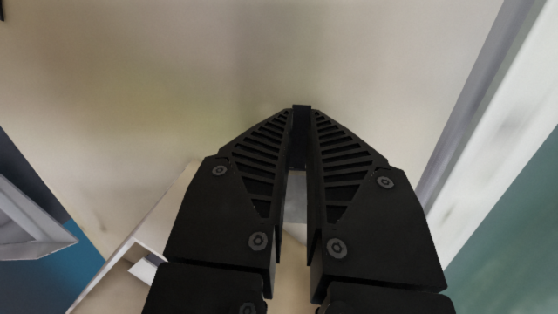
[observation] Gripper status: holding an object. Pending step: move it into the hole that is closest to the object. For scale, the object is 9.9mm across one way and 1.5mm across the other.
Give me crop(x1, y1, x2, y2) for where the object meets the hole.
crop(240, 100, 340, 200)
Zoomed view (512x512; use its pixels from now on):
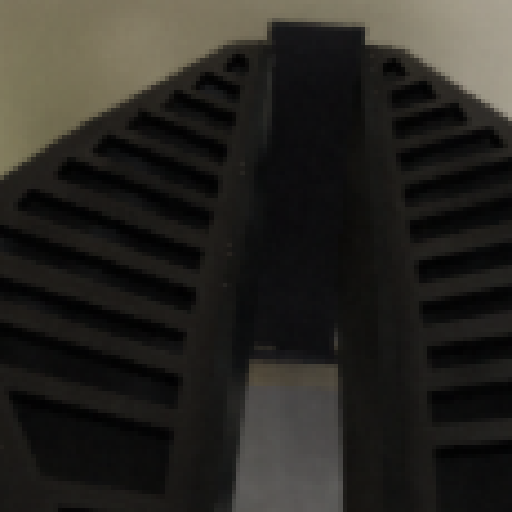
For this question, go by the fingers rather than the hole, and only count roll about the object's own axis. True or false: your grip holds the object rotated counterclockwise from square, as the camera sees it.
False
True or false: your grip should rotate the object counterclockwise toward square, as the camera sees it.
True
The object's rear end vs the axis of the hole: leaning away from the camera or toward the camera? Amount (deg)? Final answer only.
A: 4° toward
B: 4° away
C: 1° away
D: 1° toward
B
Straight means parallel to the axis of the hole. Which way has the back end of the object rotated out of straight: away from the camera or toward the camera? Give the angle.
Away from the camera, 4°
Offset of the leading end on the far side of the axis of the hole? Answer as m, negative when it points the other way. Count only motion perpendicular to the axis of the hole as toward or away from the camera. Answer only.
0.000
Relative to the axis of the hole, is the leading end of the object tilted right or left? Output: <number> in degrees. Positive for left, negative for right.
0
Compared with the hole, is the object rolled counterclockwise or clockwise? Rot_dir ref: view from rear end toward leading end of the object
clockwise
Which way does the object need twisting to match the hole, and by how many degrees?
Counterclockwise, 11°
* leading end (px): (293, 348)
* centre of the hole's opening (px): (291, 356)
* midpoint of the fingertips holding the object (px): (306, 166)
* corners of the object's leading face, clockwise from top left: (254, 339), (335, 351), (333, 357), (252, 345)
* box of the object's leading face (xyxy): [252, 339, 335, 357]
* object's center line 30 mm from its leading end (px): (311, 100)
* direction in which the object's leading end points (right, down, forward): [-0.02, 0.90, 0.43]
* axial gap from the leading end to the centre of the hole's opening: 0.001 m
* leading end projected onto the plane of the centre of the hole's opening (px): (293, 357)
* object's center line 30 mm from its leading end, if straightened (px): (309, 104)
